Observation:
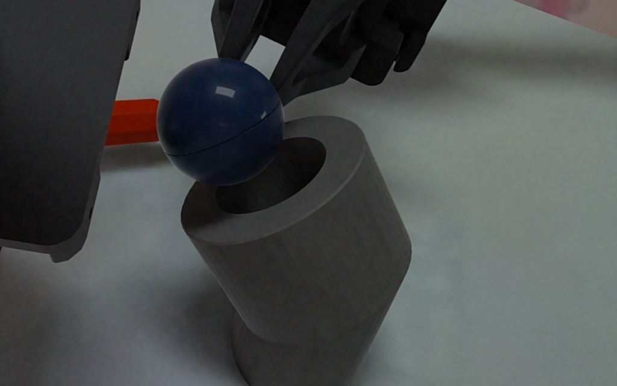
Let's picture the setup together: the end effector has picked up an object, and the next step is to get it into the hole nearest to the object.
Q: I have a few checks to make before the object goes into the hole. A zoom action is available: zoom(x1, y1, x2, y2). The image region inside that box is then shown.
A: zoom(60, 20, 360, 320)
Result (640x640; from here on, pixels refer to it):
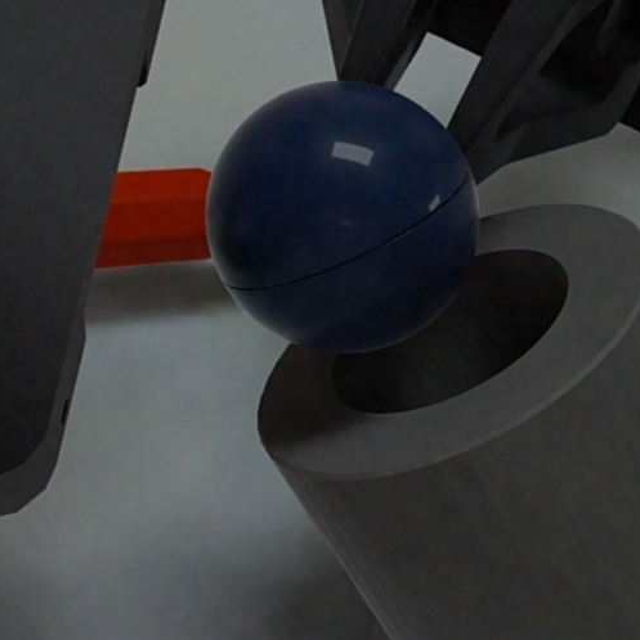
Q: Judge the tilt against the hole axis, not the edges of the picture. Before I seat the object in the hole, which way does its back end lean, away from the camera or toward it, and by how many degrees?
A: Away from the camera, by 6 degrees.
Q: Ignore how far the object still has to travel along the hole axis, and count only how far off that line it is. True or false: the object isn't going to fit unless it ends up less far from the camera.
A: False
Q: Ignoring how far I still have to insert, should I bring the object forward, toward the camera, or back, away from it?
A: I should bring it back.
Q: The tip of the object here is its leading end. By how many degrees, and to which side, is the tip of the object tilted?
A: 3° to the left
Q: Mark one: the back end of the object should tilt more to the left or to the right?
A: left
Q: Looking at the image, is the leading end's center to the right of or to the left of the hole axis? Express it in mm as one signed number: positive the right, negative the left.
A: -6.0
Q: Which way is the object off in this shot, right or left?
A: It's off to the left.
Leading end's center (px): (399, 331)
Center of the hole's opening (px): (448, 327)
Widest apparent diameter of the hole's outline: 261 px
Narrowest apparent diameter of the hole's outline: 121 px
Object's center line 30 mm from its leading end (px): (301, 130)
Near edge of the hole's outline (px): (481, 383)
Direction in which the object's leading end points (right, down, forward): [0.37, 0.83, 0.41]
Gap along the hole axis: 4.0 mm
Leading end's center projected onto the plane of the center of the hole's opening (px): (412, 354)
